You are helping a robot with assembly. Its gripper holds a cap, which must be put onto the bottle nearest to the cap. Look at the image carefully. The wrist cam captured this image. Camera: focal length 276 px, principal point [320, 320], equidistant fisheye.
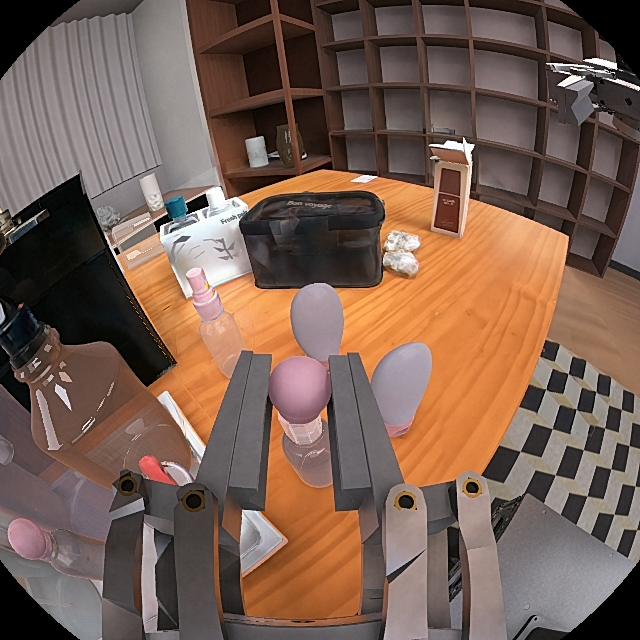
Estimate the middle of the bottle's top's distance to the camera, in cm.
12.4 cm
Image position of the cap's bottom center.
[299, 405]
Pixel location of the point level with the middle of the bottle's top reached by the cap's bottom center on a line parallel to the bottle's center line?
[300, 408]
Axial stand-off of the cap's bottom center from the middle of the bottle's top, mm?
3 mm
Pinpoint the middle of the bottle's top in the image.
[296, 408]
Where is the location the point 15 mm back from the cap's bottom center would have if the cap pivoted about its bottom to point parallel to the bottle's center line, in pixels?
[293, 386]
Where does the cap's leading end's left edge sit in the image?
[277, 410]
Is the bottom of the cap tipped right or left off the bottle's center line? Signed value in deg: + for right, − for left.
-11
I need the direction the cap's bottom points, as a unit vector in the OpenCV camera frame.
[-0.06, 0.78, 0.62]
